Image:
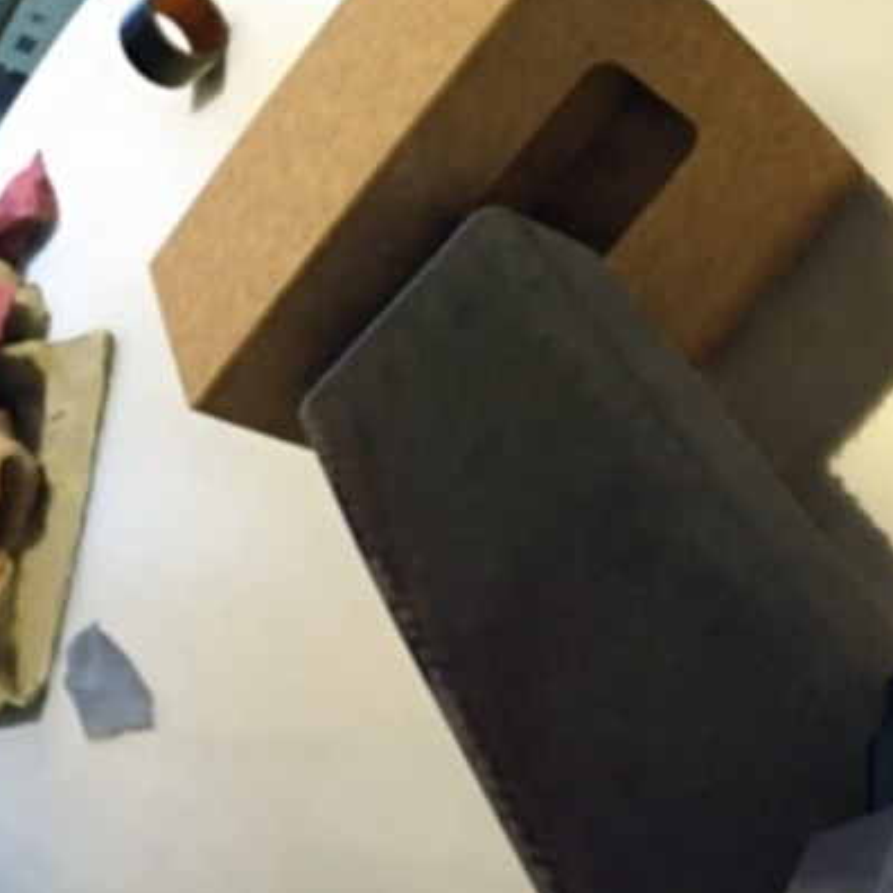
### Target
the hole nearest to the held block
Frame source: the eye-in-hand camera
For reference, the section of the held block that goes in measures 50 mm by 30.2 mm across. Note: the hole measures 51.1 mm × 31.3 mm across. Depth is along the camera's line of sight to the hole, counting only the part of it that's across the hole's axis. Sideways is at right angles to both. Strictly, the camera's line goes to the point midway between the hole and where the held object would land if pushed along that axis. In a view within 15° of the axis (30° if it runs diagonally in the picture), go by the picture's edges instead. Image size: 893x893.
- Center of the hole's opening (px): x=561, y=211
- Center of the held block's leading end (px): x=439, y=324
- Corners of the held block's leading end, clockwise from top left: x=476, y=192, x=582, y=245, x=408, y=430, x=292, y=403
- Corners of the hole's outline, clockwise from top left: x=603, y=44, x=707, y=134, x=523, y=352, x=400, y=294
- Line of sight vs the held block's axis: 53 degrees
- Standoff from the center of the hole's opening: 4.4 mm
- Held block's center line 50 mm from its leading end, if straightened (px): x=590, y=554
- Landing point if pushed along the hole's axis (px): x=428, y=308
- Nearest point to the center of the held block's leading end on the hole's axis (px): x=574, y=225

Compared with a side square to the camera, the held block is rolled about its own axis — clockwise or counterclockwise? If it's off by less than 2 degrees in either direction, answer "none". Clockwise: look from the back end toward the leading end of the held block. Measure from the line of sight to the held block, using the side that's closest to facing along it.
Counterclockwise

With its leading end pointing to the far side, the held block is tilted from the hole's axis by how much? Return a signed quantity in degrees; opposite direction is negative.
-7

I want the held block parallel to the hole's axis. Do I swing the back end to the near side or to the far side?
Near side

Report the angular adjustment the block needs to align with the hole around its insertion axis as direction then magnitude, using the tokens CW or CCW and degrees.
CW 2

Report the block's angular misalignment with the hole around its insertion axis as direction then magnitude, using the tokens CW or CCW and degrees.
CCW 2
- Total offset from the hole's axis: 27.1 mm
